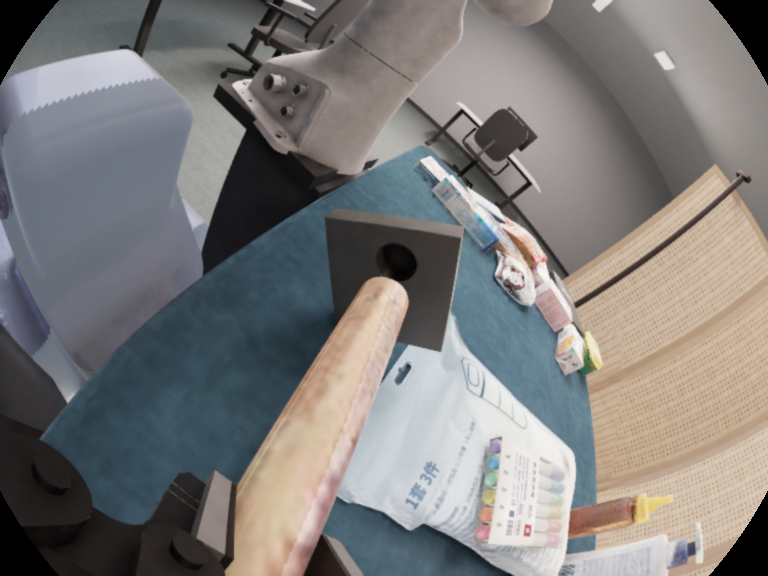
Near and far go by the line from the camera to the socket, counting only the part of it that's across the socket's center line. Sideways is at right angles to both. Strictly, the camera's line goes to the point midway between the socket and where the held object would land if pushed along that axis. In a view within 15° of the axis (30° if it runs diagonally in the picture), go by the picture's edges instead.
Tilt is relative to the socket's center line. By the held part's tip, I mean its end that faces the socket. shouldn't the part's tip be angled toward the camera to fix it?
yes
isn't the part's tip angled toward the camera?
no
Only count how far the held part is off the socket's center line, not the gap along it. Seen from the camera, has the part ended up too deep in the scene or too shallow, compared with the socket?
Too shallow
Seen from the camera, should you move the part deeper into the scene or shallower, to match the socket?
Deeper
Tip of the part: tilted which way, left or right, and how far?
2° to the left
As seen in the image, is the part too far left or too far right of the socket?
Too far right
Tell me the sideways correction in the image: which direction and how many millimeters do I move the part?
Left, 4.8 mm
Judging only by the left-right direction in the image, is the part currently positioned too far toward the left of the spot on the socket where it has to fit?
No
